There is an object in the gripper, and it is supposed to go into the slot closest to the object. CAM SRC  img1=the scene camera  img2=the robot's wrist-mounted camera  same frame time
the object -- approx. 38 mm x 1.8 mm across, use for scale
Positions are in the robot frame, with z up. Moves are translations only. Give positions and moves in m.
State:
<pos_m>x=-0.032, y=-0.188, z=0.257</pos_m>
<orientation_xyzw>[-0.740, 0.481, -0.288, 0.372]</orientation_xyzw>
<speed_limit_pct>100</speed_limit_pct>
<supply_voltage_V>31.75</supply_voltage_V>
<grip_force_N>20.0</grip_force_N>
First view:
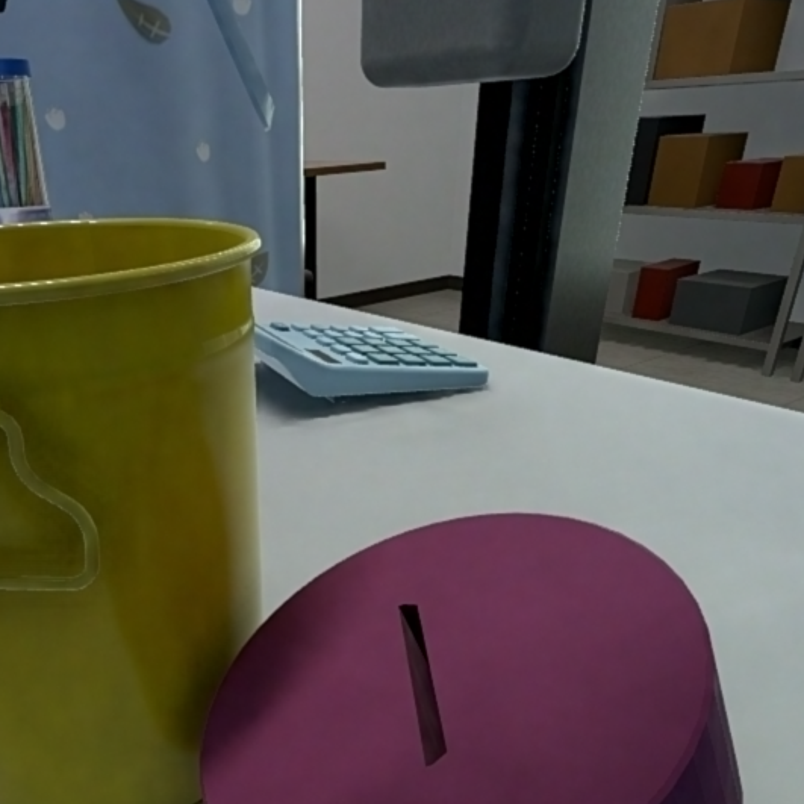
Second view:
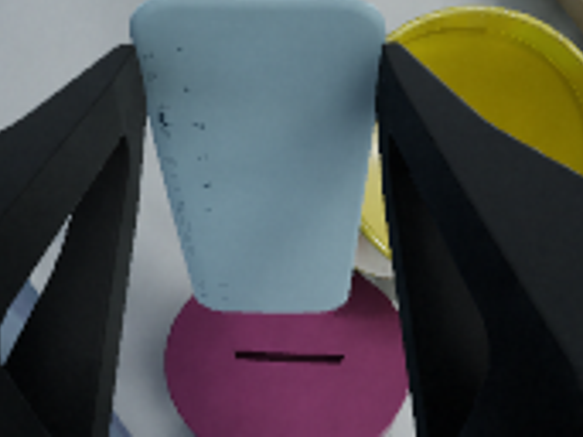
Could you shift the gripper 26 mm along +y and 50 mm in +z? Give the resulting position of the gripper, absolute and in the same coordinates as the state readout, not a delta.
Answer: x=-0.032, y=-0.162, z=0.307
